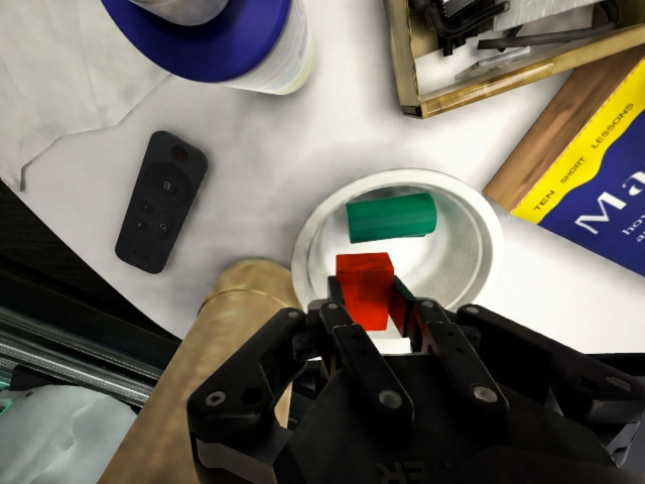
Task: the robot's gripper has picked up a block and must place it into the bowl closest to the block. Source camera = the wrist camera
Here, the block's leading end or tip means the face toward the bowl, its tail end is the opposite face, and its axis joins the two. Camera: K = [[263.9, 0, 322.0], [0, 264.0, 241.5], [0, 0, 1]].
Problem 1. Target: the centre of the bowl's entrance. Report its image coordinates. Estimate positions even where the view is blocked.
[394, 274]

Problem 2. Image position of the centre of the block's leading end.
[359, 283]

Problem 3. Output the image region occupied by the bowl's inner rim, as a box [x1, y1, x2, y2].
[302, 183, 490, 339]

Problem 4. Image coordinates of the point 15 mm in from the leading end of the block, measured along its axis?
[362, 297]

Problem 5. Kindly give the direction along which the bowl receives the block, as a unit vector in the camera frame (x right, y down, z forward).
[0.01, -0.47, 0.88]

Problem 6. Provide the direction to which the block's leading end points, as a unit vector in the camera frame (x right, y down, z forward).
[0.00, -0.46, 0.89]

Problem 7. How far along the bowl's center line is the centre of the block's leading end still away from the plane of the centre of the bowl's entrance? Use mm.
19 mm

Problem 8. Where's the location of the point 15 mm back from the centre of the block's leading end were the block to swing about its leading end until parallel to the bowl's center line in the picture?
[362, 298]

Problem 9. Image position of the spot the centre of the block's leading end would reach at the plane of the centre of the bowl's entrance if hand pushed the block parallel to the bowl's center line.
[356, 268]

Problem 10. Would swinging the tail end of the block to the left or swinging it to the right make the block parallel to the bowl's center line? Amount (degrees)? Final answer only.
left, 1°

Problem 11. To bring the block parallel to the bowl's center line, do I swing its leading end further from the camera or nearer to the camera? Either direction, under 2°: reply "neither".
neither

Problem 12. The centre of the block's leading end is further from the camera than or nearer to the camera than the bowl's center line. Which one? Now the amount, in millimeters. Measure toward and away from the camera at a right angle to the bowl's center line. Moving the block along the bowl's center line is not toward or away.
nearer, 14 mm

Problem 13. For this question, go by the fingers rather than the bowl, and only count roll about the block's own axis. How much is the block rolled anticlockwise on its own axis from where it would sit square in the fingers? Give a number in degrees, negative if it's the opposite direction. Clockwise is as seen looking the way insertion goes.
2

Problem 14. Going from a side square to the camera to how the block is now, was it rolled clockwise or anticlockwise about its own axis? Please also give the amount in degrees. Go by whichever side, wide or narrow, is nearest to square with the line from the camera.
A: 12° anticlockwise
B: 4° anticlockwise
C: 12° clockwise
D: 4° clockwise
C
